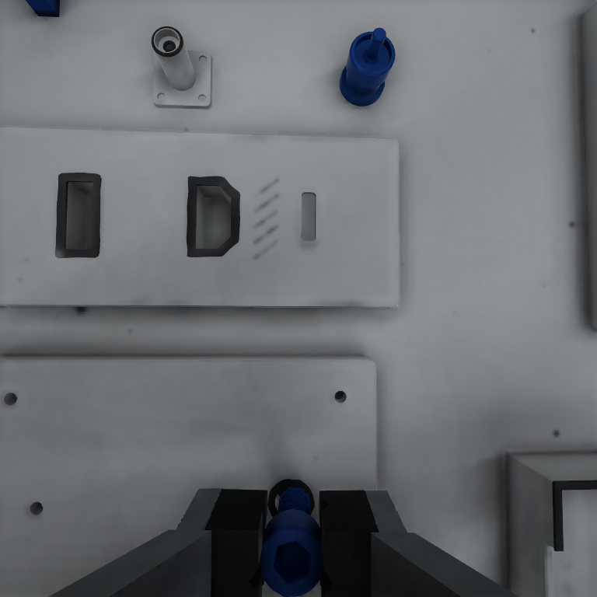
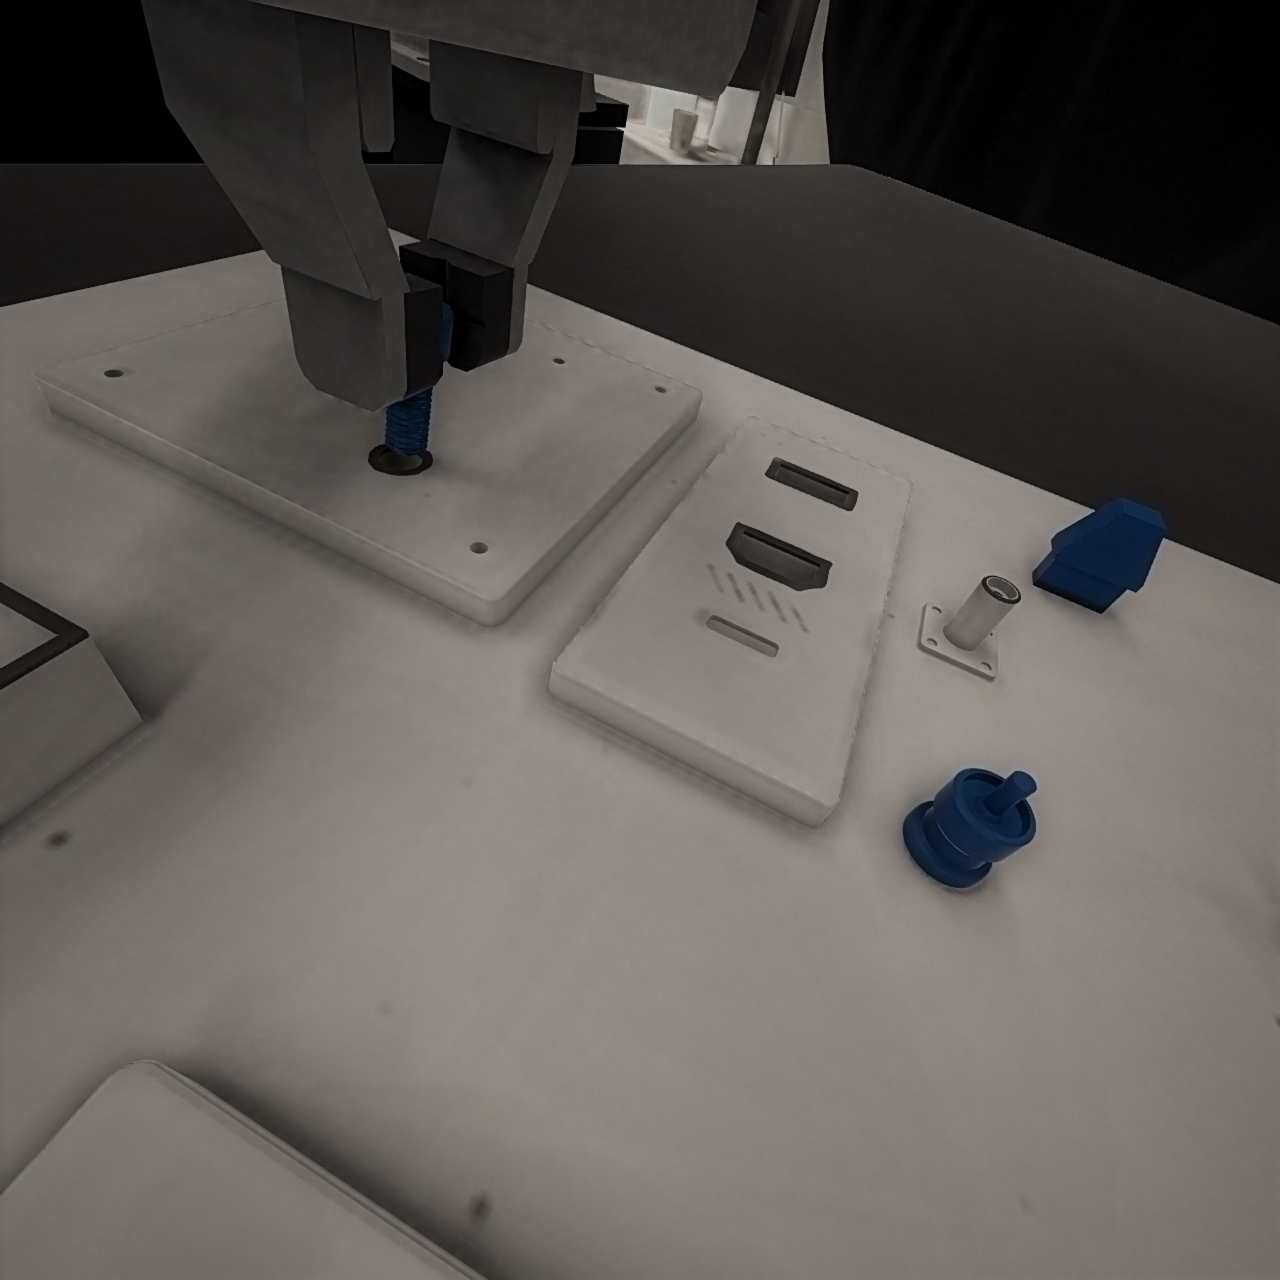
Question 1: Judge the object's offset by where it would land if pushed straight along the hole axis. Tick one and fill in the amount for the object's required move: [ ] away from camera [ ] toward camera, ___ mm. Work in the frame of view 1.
Away from camera, 2.3 mm
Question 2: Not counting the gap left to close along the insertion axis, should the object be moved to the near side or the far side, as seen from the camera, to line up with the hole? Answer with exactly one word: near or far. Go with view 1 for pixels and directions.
far
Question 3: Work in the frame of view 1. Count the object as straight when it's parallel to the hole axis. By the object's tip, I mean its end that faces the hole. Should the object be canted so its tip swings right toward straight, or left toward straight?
Left
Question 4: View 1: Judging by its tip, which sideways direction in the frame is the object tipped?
Right
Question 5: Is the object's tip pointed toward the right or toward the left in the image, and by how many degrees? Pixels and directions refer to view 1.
Toward the right, 3°
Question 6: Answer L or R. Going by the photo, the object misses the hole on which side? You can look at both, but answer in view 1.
R
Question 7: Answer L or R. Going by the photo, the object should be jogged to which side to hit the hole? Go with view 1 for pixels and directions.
L
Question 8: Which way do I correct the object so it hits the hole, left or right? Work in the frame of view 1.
left
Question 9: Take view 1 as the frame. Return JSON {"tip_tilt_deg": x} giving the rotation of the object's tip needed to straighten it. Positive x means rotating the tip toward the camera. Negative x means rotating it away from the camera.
{"tip_tilt_deg": 6}
